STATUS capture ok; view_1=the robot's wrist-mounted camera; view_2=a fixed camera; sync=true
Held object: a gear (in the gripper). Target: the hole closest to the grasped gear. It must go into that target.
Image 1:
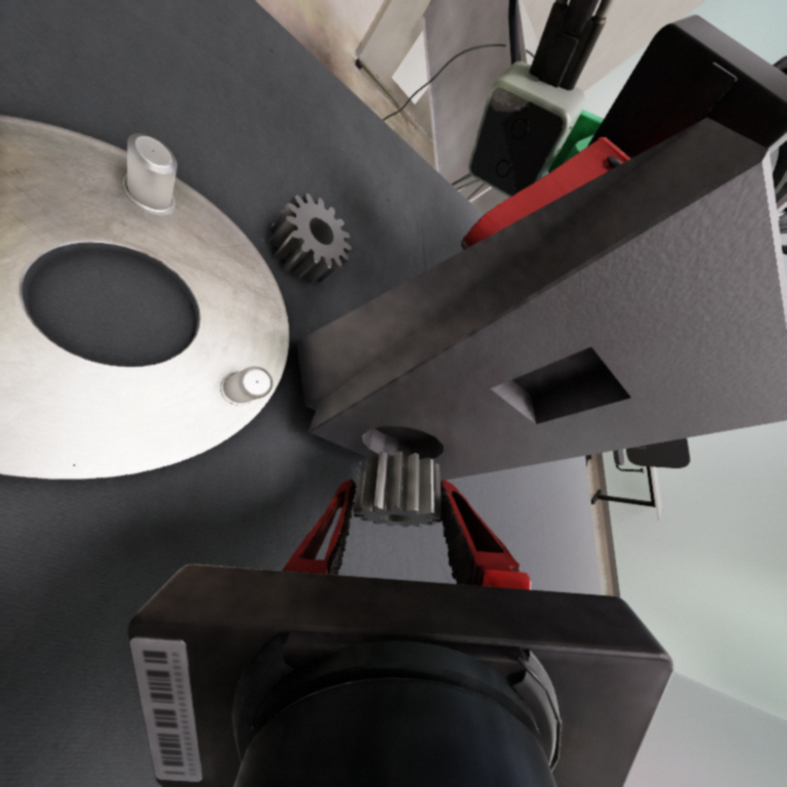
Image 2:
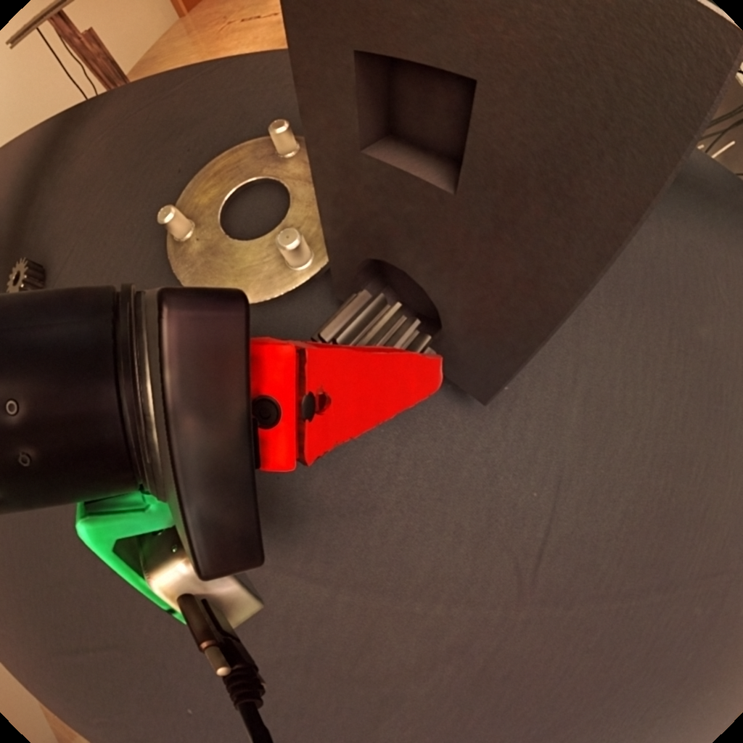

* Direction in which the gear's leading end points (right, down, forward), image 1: [0.06, -0.81, 0.58]
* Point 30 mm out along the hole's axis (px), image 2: [346, 354]
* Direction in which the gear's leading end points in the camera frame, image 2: [0.61, -0.71, 0.34]
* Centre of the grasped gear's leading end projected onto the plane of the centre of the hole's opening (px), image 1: [402, 450]
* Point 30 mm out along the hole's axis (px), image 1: [394, 505]

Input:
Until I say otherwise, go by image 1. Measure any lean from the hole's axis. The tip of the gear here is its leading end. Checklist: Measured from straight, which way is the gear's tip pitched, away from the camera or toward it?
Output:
The tip is pitched 2° away from the camera.

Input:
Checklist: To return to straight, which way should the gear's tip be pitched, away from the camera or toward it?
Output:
The tip should be pitched 2° toward the camera.

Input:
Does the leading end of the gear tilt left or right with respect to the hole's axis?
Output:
Left
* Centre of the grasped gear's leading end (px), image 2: [391, 330]
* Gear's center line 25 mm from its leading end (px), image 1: [397, 517]
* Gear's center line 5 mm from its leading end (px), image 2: [384, 339]
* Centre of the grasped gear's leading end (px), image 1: [399, 467]
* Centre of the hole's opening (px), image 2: [397, 301]
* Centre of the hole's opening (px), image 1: [402, 445]
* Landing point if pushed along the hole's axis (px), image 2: [405, 315]
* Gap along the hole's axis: 9.3 mm

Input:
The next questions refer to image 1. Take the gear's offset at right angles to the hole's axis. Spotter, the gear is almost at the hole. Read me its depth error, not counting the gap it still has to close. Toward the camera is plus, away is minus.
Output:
-7.4 mm

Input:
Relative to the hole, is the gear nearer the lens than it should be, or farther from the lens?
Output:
Farther
